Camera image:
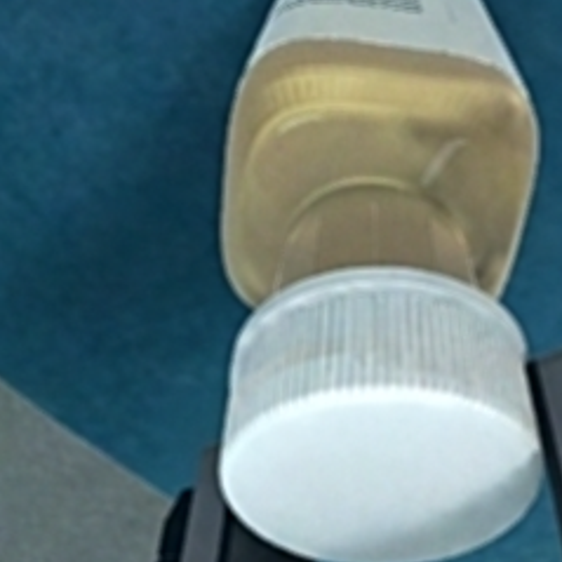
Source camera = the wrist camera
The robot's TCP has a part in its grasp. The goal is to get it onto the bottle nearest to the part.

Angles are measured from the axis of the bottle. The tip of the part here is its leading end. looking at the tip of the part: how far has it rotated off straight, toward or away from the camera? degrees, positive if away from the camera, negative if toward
-4°
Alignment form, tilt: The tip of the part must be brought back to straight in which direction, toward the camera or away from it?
The tip must be brought back 4° away from the camera.
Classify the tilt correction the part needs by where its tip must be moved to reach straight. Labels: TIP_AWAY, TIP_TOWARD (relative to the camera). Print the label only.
TIP_AWAY
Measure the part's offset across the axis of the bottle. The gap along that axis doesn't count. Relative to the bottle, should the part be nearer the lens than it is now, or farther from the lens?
Farther
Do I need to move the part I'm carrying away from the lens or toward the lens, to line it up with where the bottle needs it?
I need to move it away from the lens.
